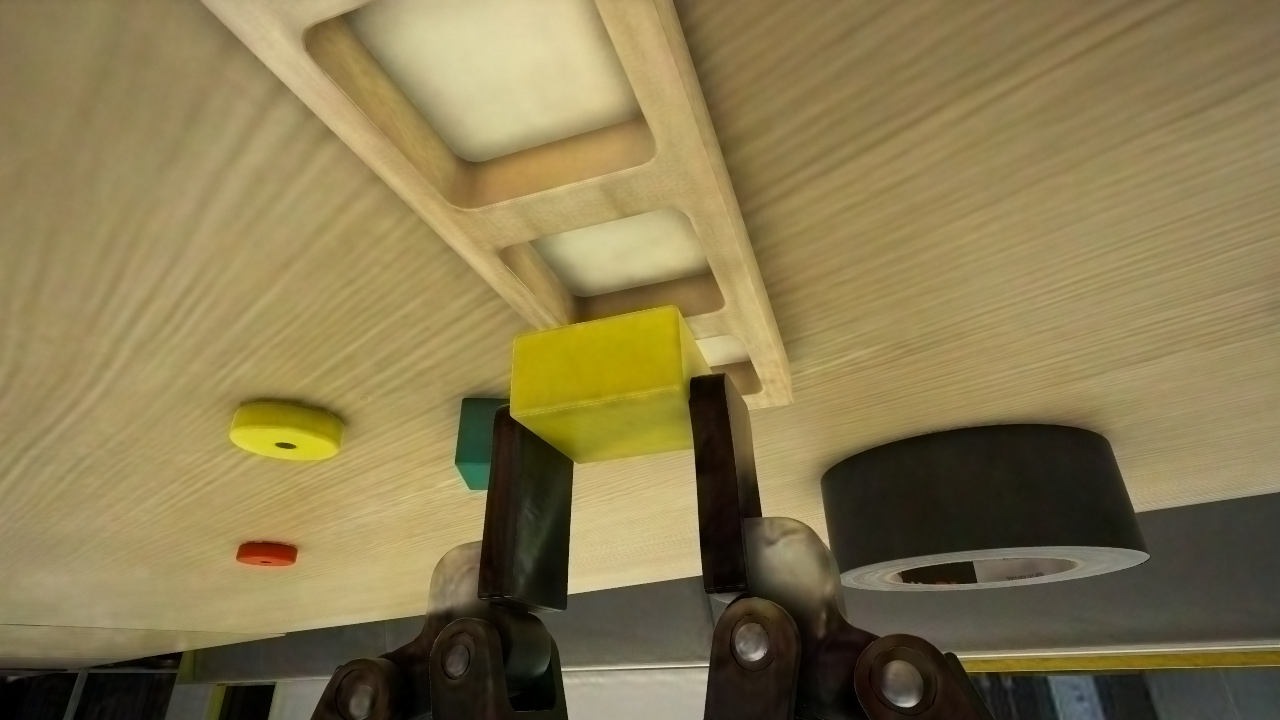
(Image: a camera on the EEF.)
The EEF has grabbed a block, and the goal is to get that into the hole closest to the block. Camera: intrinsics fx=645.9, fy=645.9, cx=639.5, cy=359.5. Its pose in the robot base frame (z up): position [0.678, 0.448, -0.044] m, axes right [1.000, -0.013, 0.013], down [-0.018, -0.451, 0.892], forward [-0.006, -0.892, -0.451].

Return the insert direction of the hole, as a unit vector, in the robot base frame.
[0.00, 0.00, -1.00]
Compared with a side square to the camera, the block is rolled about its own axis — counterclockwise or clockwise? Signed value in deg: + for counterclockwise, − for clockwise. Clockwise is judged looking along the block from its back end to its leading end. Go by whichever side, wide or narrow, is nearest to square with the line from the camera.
19
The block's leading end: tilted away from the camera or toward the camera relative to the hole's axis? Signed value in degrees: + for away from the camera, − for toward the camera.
0
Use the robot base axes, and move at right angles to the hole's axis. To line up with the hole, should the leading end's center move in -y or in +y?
-y
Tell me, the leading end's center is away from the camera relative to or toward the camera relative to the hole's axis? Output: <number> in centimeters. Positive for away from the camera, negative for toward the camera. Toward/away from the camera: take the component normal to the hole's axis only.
-0.16
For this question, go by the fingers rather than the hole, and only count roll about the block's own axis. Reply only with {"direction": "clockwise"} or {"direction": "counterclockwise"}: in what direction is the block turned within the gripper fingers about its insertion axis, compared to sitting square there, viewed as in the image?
{"direction": "clockwise"}
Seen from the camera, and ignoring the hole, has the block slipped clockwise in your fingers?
Yes
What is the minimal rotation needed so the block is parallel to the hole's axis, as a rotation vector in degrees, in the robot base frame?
[0, -1, 0]
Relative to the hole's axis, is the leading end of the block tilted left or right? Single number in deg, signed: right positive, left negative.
-1
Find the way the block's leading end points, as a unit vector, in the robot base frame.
[-0.02, 0.00, -1.00]
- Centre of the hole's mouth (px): [619, 282]
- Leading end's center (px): [620, 354]
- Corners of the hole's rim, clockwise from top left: [491, 250], [683, 204], [729, 310], [573, 338]
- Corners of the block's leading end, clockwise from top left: [512, 333], [676, 301], [714, 372], [577, 395]
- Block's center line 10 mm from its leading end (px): [621, 400]
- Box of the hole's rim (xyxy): [491, 204, 729, 338]
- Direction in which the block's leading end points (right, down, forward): [-0.03, -0.89, 0.45]
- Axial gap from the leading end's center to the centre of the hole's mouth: 1.83 cm
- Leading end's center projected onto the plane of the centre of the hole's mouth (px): [620, 278]
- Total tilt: 1 deg
